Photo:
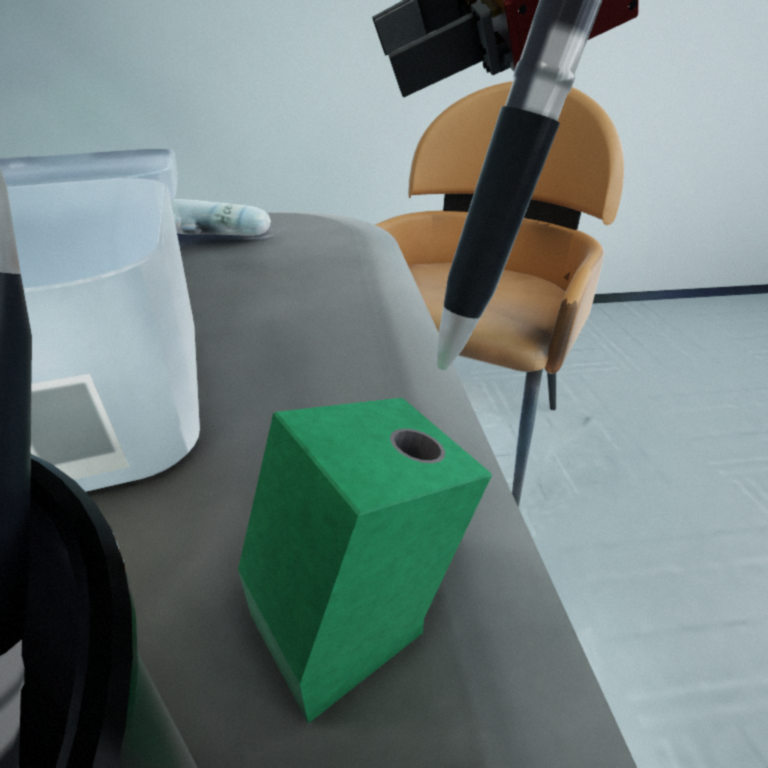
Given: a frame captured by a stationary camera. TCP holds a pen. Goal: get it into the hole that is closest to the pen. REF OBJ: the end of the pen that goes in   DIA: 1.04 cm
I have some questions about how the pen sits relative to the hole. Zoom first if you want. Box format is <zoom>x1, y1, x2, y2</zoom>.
<zoom>260, 190, 570, 500</zoom>
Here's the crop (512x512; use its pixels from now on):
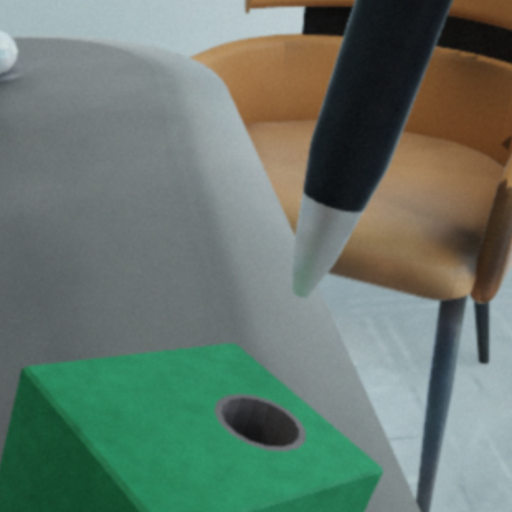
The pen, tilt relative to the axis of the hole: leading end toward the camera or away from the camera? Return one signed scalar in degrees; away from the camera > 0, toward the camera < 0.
2
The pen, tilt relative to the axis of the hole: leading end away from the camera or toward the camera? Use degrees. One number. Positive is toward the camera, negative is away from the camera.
-2
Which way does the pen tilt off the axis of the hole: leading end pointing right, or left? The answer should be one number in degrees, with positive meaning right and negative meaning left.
1
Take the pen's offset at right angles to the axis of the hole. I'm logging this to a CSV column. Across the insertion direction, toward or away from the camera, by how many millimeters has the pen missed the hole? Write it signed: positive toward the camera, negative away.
-3.1
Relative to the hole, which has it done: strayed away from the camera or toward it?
away
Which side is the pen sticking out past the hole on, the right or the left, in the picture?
left
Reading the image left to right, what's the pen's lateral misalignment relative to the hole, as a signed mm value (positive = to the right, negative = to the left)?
-1.1 mm
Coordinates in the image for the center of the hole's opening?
(260, 421)
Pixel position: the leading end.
(300, 293)
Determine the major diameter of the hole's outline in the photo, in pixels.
81
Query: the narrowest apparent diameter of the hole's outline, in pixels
40
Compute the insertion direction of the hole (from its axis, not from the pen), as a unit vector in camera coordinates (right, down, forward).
[-0.28, 0.86, 0.42]
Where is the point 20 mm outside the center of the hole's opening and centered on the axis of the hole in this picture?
(307, 299)
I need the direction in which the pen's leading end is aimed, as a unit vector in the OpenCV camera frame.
[-0.25, 0.86, 0.44]
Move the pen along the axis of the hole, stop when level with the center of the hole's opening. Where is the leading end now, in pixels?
(257, 408)
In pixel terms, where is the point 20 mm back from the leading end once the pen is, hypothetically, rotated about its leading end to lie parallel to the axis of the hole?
(353, 155)
